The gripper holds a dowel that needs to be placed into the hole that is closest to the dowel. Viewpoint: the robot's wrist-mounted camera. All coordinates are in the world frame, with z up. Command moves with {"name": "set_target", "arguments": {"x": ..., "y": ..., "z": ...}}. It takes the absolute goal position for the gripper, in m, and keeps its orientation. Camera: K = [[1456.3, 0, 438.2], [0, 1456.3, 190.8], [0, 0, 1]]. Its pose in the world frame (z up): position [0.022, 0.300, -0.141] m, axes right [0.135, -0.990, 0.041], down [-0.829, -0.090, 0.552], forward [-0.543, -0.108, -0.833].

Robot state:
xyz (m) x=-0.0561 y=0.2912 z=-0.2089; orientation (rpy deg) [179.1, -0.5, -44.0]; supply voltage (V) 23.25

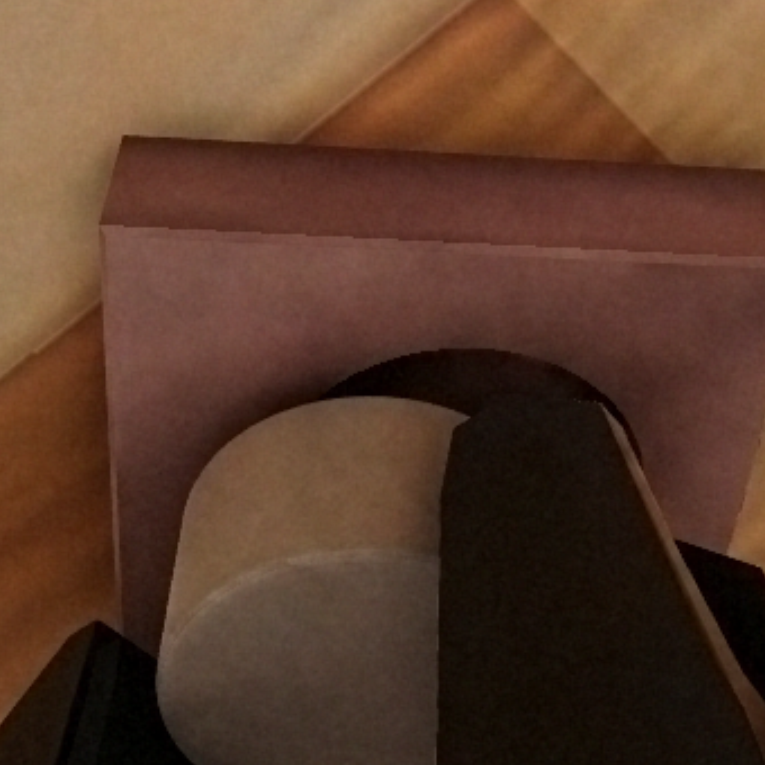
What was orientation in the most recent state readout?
[179.1, -0.5, -44.0]
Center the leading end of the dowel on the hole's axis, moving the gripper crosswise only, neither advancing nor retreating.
{"name": "set_target", "arguments": {"x": -0.0547, "y": 0.2849, "z": -0.2089}}
